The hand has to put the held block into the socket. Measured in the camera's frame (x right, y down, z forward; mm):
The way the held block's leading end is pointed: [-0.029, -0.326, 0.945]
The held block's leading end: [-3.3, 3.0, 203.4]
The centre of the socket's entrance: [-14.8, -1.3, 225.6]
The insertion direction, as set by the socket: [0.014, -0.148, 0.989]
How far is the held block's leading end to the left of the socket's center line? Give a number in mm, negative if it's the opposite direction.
-12
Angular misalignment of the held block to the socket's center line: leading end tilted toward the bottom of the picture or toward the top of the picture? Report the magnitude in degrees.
up, 10°
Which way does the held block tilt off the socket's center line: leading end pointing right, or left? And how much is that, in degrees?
left, 2°
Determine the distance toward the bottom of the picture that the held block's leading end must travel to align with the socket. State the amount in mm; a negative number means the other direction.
-1
